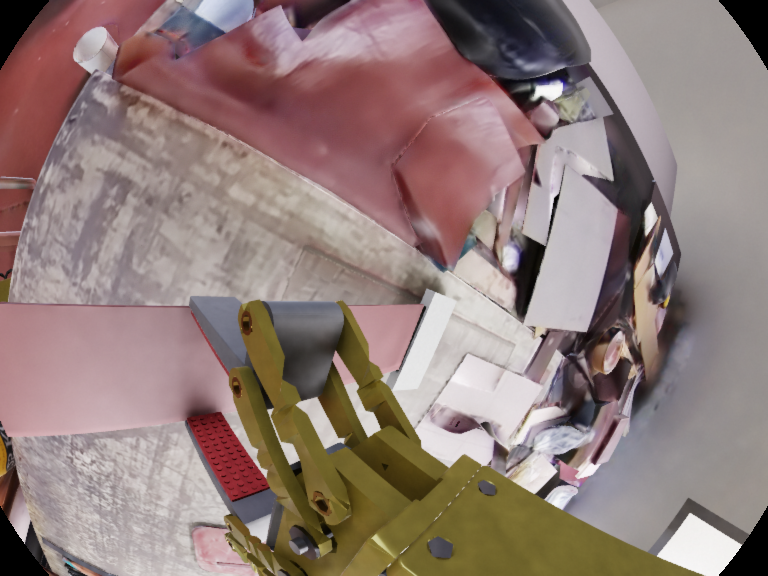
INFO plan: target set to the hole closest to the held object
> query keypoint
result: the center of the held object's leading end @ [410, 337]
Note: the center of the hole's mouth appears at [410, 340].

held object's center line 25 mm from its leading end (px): [395, 340]
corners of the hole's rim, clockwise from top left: [423, 305], [426, 306], [397, 373], [395, 371]
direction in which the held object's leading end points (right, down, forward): [0.61, 0.03, 0.79]
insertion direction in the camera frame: [0.63, 0.22, 0.74]
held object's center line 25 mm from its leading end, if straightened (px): [394, 335]
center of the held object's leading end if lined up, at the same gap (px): [405, 339]
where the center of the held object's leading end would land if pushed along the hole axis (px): [415, 338]
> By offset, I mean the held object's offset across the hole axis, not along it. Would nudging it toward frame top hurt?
Yes
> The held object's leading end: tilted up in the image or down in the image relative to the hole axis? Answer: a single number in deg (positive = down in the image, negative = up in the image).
-11
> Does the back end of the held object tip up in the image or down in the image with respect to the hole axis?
down
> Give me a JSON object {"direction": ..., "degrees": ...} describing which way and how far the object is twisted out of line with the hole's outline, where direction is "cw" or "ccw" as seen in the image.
{"direction": "cw", "degrees": 3}
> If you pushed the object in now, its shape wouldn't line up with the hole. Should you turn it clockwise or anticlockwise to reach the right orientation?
Turn it anticlockwise.
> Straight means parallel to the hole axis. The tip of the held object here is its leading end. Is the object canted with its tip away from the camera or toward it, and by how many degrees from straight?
Tip away from the camera, 3°
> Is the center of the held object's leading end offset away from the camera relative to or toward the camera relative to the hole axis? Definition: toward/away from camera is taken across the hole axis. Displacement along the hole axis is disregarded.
toward
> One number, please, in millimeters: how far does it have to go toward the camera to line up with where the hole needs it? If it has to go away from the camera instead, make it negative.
-5.5 mm
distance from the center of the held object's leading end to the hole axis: 5.9 mm
